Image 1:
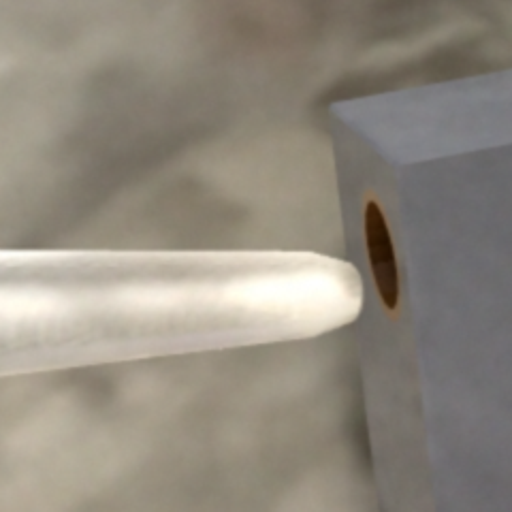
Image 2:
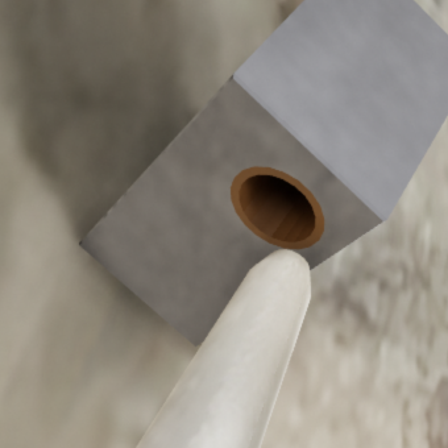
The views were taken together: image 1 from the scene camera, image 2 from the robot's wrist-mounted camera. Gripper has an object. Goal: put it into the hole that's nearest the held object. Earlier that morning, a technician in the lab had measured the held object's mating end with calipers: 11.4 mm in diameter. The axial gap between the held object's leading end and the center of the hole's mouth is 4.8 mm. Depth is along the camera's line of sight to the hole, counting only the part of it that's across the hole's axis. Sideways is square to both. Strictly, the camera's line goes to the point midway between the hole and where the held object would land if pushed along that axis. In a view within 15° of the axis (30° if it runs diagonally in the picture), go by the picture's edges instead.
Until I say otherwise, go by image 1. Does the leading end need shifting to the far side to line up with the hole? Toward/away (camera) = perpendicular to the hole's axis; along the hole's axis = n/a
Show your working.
Image 1: leading end at (356, 291), hole at (381, 255)
Image 2: leading end at (289, 264), hole at (276, 209)
Let g be the gap along the axis, d the offset away from image 1's camera, and s the offset downward in image 1
s ≈ 3.4 mm
In image 1 it looks 3.4 mm out along the axis: 0.97 g + 0.22 d = 3.4
In image 2 it looks 6.1 mm across the axis (right is positive): -0.99 d + 0.17 s = 6.1
Solving: g = 4.8 mm, d = -5.6 mm
=> yes
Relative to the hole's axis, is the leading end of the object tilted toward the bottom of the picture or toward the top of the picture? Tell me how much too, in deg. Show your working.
Leading end at (356, 291)
30 mm back along its center line: (83, 305)
If it were straight, that would be at (83, 347)
The difference has a component of 40.8 px toward the top of the picture
At about 9.54 px/mm, that's 40.8 / 9.54 = 4.3 mm
Its rear end leans asin(4.3 / 30) = 8° that way, so its leading end points toward the bottom of the picture
=> down, 8°
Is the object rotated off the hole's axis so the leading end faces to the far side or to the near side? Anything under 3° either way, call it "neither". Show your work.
If it were straight, the object would be seen about 78° from end-on
It's seen about 71° from end-on
Its rear end leans 78 - 71 = 7° to the near side, so its leading end points to the far side
=> far side
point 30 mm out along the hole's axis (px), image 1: (115, 308)
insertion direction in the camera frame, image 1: [0.96, -0.19, 0.21]
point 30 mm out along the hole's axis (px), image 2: (164, 361)
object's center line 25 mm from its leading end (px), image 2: (227, 393)
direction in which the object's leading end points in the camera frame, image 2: [0.27, -0.56, 0.78]
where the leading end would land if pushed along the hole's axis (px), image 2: (304, 242)
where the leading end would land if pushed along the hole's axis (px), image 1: (398, 282)
